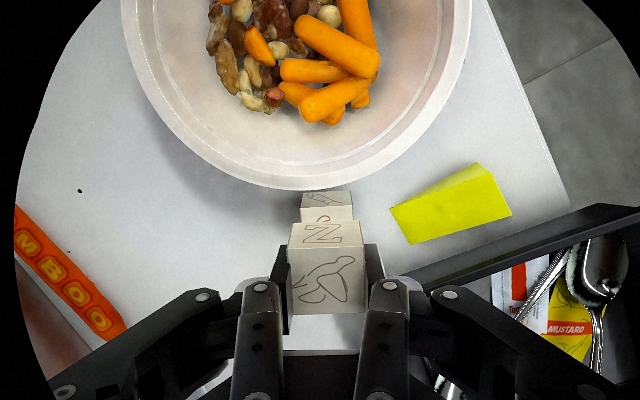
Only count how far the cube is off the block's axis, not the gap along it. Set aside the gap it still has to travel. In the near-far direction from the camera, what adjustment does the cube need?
Move it farther from the camera.

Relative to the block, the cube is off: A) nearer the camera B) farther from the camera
A
